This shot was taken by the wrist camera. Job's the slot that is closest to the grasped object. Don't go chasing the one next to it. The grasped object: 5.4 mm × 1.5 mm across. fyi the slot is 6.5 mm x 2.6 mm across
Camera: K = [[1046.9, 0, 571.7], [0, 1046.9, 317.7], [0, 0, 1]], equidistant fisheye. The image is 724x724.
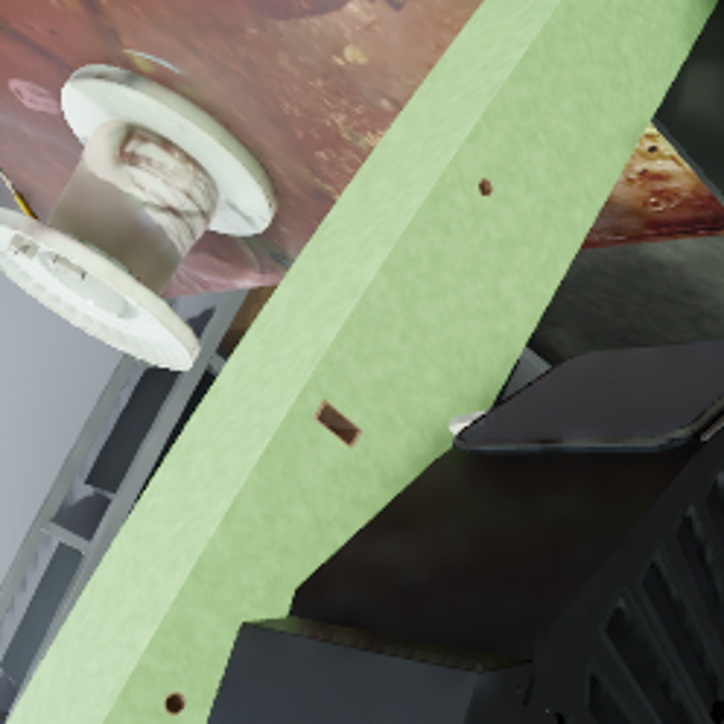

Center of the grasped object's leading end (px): [463, 437]
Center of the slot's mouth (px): [338, 424]
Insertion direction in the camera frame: [-0.69, 0.03, 0.72]
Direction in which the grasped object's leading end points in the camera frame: [-0.82, 0.22, 0.53]
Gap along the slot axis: 27 mm
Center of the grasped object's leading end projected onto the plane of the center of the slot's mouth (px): [341, 426]
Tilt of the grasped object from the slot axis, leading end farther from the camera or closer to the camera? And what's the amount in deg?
Can't tell exactly from this view: probably between 28° closer and 6° farther. A closer look or another angle would help.
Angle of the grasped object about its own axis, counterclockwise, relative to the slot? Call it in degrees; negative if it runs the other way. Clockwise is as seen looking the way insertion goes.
-7
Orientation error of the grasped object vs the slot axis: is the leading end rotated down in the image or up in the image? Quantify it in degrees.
Hard to tell from this view: probably between 11° up and 23° down. I'd look again from closer, or from another side.
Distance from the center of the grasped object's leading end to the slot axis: 1 mm
